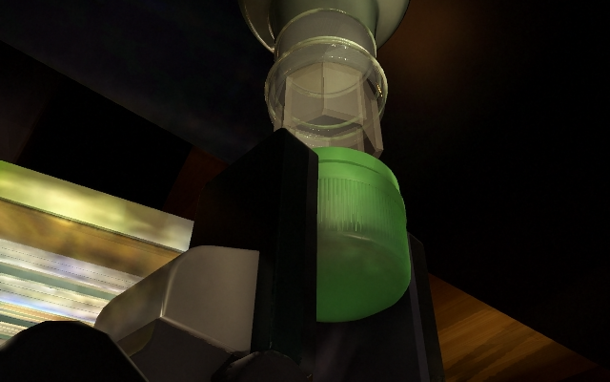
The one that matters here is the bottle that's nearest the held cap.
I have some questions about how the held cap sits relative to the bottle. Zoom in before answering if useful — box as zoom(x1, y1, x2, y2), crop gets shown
zoom(190, 90, 440, 340)
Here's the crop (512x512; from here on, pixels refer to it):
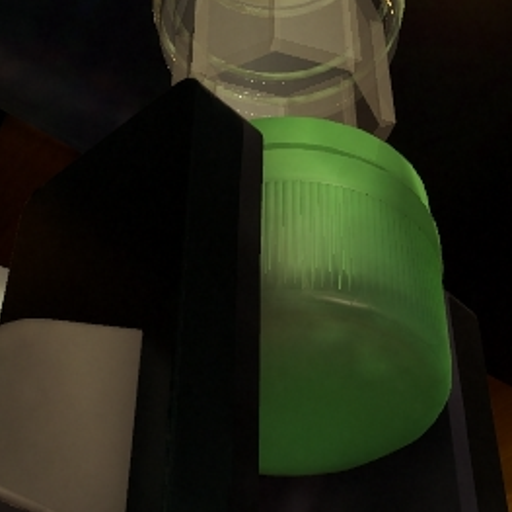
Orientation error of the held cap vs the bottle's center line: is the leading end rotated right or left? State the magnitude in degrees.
0 degrees
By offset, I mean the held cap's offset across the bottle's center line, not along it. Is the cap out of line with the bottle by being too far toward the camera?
No
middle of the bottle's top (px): (280, 128)
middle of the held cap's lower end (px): (285, 219)
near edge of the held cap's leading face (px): (283, 114)
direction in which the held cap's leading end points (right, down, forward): [0.02, -0.74, 0.68]
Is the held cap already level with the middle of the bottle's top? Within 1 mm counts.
no
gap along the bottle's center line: 8 mm
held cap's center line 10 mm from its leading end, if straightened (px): (288, 308)
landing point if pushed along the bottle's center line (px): (284, 153)
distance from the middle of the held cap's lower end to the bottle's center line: 3 mm
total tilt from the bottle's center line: 1 degree
